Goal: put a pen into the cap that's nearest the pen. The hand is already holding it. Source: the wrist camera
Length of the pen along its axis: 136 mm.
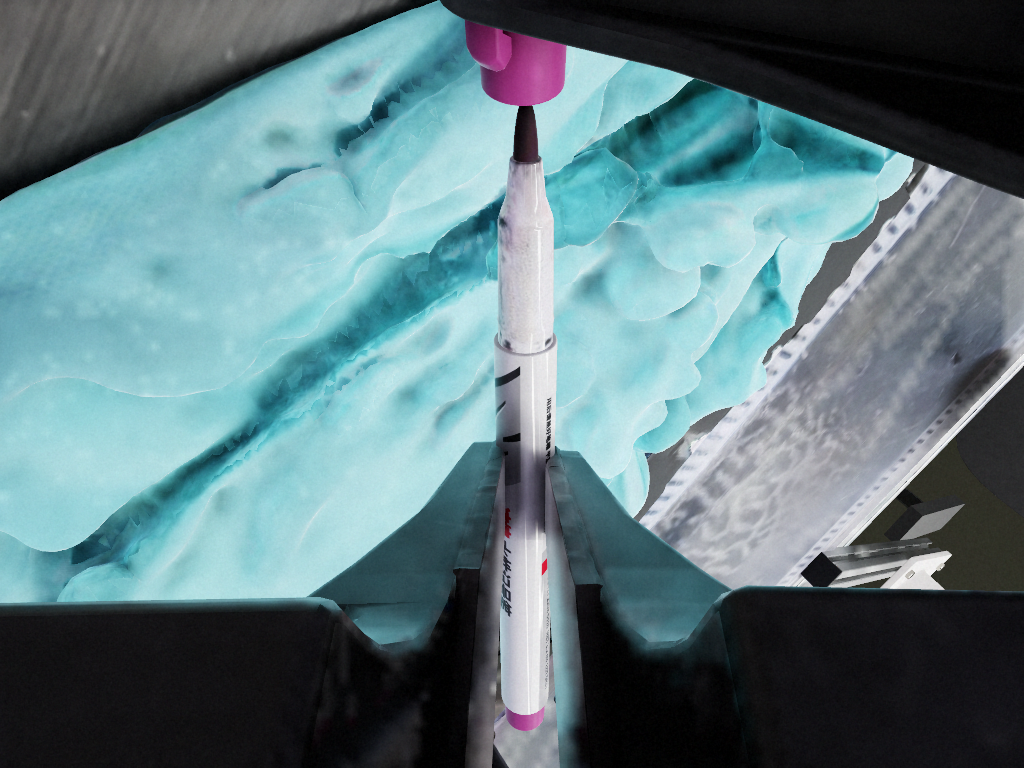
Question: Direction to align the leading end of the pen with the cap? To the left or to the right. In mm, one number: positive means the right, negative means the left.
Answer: -0.4
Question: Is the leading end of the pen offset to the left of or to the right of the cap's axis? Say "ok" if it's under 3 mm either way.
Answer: ok
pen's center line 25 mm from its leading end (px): [525, 273]
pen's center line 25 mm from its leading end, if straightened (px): [526, 247]
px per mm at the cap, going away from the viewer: 4.2
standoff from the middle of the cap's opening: 2.7 mm
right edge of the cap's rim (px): [558, 83]
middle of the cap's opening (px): [522, 83]
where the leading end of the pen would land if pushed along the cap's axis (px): [525, 84]
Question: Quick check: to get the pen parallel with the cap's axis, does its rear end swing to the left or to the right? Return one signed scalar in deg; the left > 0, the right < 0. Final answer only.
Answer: 0
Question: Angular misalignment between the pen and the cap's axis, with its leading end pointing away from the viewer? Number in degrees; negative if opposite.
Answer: 16
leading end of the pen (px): [525, 102]
